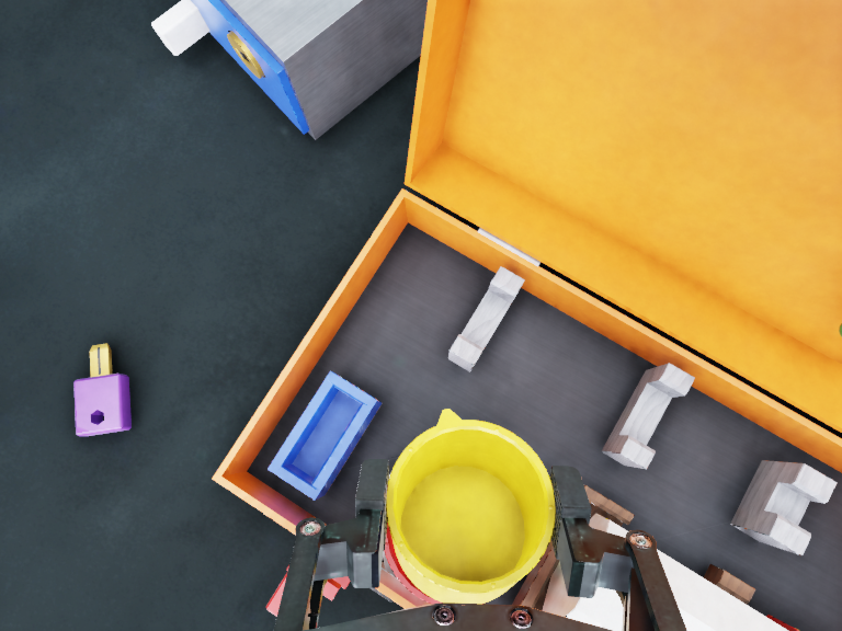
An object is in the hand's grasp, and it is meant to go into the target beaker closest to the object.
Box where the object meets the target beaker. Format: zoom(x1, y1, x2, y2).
zoom(360, 371, 620, 631)
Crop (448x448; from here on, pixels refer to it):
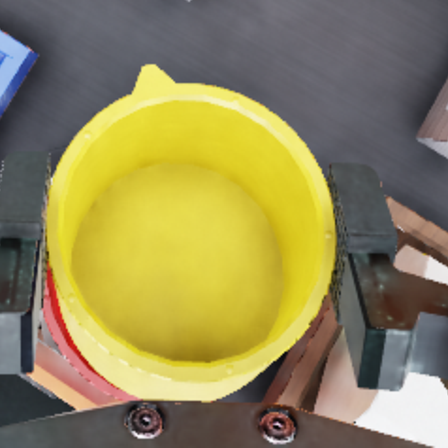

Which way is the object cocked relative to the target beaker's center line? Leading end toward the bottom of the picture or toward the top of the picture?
down

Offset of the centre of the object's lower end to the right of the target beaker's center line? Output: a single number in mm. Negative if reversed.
+2

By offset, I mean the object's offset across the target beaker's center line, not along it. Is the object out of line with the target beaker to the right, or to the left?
right

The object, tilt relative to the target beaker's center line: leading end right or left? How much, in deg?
left, 1 deg

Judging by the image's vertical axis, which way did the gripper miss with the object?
Up

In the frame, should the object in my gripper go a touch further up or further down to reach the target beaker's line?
down

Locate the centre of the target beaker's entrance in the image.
(165, 271)

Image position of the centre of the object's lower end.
(175, 272)

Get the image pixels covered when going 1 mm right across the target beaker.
4.6

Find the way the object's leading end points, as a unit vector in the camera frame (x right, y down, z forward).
[0.00, 0.50, 0.87]

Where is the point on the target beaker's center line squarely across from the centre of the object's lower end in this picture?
(168, 286)

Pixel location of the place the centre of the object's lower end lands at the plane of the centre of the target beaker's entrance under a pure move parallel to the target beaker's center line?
(172, 259)
